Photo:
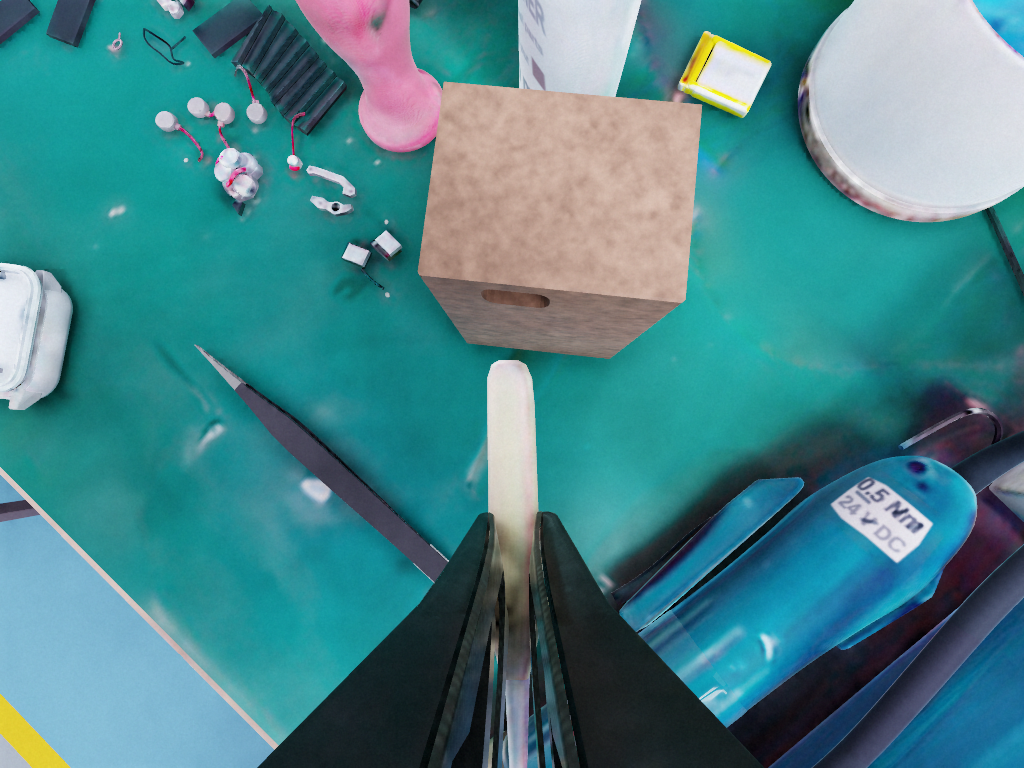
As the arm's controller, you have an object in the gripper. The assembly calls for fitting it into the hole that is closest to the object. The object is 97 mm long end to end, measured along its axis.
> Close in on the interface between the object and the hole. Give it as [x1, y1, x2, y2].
[410, 220, 680, 490]
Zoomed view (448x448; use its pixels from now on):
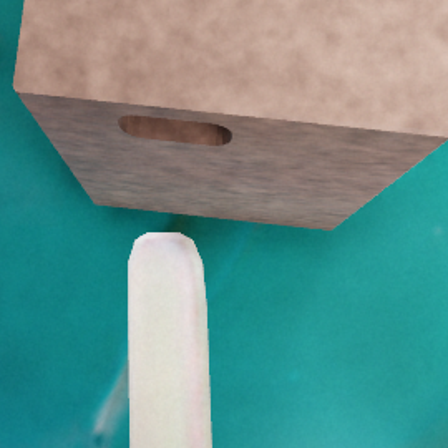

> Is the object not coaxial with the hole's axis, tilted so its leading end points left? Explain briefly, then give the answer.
Leading end at [164, 233]
20 mm back along its center line: [166, 384]
If it were straight, that would be at [146, 384]
The difference has a component of 20.4 px right
At about 7.65 px/mm, that's 20.4 / 7.65 = 2.7 mm
Its rear end leans asin(2.7 / 20) = 8° that way, so its leading end points left
Answer: yes

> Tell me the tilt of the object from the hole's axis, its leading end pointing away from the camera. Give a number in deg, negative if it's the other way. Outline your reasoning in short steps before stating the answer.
If it were straight, the object would be seen about 82° from end-on
It's seen about 83° from end-on
Its rear end leans 83 - 82 = 1° away from the camera, so its leading end points towards the camera
Answer: -1

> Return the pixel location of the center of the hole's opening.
[175, 131]

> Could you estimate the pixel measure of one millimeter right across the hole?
7.5

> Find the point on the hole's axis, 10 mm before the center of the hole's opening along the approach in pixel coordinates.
[166, 204]

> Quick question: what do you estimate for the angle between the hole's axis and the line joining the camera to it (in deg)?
75°

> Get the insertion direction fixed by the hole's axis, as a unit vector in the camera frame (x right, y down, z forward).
[0.12, -0.99, 0.08]

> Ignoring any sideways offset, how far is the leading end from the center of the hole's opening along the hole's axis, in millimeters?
13.7 mm

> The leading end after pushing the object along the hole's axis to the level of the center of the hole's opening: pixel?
[175, 132]

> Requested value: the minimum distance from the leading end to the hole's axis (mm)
0.5 mm
